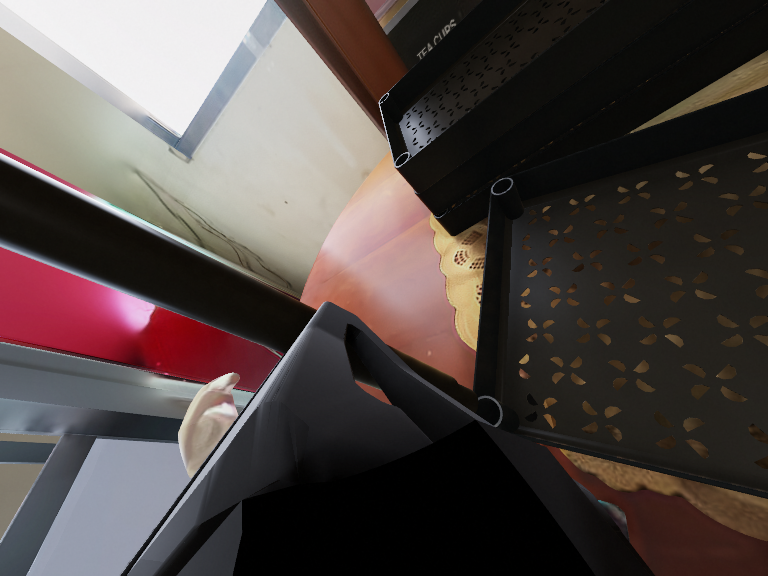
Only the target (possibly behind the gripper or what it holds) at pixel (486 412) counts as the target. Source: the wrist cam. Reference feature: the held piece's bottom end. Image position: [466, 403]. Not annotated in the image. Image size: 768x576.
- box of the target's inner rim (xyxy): [474, 398, 499, 426]
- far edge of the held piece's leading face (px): [456, 399]
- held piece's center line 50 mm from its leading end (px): [393, 371]
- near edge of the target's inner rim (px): [499, 417]
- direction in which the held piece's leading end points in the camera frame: [0.74, 0.47, 0.49]
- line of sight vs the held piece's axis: 36 deg
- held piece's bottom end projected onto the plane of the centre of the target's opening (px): [486, 411]
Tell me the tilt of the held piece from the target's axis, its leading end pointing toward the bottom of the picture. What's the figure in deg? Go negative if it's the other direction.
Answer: 1
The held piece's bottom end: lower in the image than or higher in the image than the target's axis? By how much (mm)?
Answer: higher, 0.5 mm
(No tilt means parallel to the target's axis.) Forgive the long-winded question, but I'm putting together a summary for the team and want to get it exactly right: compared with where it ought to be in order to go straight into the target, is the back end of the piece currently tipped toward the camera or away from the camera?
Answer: Away
